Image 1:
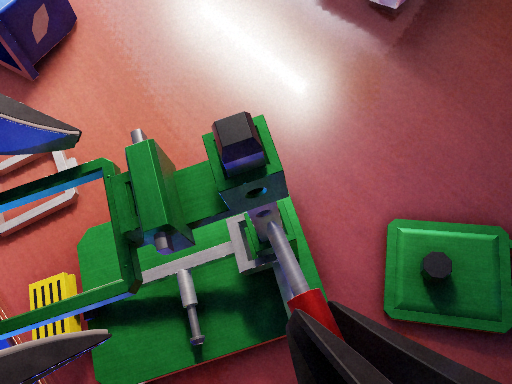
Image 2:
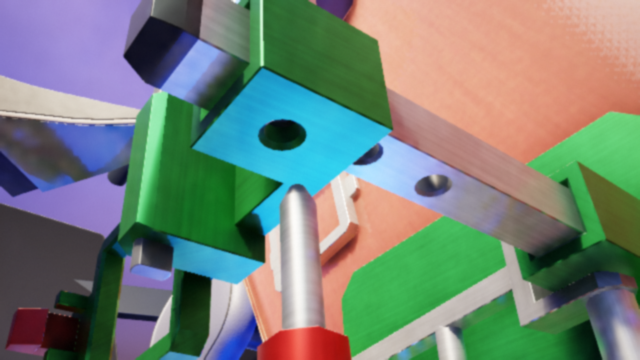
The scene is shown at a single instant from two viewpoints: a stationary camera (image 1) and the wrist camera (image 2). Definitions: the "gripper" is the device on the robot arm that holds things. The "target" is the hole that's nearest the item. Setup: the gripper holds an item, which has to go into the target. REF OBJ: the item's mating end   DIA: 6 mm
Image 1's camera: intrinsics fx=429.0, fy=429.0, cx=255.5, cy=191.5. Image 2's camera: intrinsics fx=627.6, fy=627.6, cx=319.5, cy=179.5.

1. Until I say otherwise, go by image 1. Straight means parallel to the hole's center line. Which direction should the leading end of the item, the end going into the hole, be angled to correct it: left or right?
right

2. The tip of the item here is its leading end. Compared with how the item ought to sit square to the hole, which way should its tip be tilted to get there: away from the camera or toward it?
Toward it

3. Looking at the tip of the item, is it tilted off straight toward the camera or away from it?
Away

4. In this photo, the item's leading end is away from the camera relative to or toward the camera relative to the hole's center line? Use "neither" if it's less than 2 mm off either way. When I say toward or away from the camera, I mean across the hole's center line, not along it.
neither

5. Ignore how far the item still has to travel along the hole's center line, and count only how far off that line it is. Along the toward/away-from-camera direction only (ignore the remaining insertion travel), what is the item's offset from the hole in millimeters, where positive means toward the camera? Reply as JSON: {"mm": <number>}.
{"mm": -1.3}

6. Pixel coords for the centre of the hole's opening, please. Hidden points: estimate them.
[255, 192]

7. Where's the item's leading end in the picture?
[270, 222]

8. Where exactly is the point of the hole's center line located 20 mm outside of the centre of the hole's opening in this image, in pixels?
[272, 242]

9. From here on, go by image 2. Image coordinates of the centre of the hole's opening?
[282, 134]

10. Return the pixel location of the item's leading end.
[297, 188]

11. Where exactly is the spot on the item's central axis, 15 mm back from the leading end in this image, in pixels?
[300, 262]

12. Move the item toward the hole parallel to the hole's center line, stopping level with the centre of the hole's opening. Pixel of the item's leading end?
[293, 132]

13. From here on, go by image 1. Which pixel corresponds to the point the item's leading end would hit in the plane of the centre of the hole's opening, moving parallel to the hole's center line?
[260, 192]

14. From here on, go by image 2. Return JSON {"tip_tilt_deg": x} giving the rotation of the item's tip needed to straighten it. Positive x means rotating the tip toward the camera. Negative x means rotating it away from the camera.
{"tip_tilt_deg": 7}

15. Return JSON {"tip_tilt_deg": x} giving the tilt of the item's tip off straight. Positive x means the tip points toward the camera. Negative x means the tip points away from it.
{"tip_tilt_deg": -7}

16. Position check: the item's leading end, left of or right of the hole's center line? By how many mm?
2.1 mm right

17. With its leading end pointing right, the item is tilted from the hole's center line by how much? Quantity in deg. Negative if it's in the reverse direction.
0

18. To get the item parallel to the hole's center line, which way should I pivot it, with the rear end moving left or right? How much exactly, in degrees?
0°
